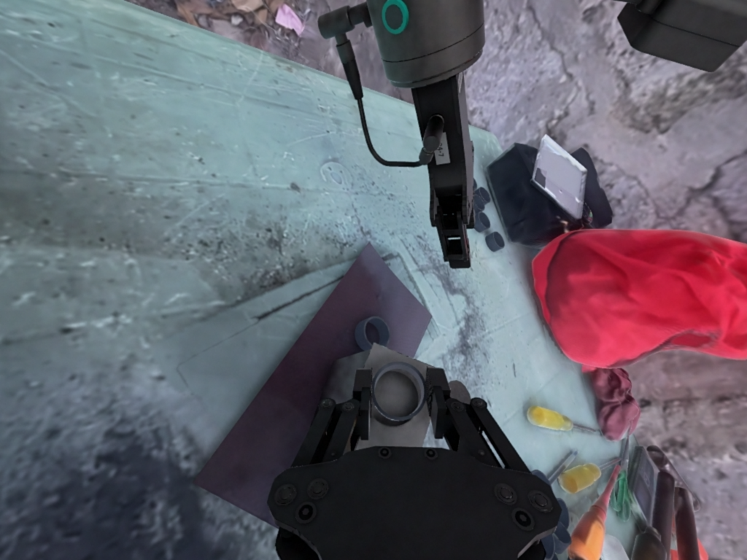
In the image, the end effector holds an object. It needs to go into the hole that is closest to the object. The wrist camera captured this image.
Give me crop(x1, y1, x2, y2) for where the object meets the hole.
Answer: crop(330, 340, 440, 450)
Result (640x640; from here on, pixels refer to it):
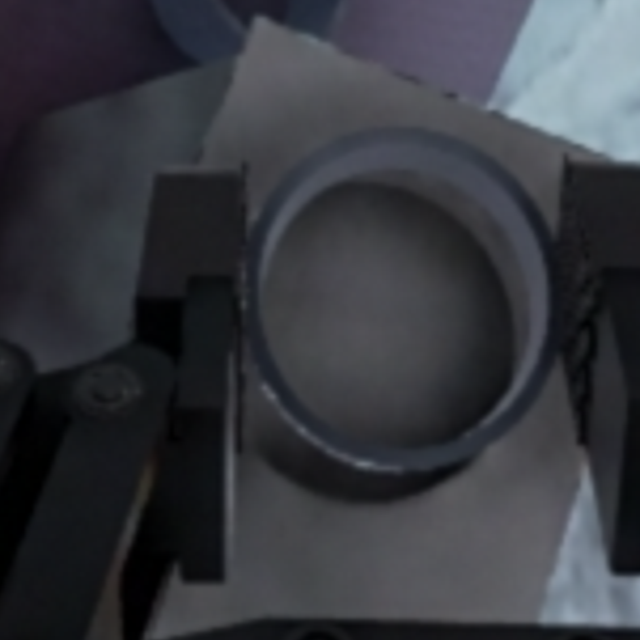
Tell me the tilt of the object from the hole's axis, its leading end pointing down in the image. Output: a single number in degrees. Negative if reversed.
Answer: 0
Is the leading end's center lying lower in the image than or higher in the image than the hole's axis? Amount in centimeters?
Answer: Higher, 0.14 cm
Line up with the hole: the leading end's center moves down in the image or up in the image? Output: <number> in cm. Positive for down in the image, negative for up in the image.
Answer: 0.14
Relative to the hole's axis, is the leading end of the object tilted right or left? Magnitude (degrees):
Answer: 0°
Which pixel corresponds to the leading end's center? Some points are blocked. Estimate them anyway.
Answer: [395, 306]
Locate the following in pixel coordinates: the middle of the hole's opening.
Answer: [366, 330]
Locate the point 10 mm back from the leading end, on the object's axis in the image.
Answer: [400, 295]
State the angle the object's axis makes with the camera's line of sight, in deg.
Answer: 6°
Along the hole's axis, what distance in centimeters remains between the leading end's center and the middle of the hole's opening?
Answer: Unclear from nearly end-on: roughly 0.10 to 2.20 cm. A look from the side would help.
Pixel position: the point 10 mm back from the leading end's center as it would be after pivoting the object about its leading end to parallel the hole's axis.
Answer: [400, 295]
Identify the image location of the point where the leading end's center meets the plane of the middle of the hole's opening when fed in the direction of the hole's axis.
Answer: [391, 316]
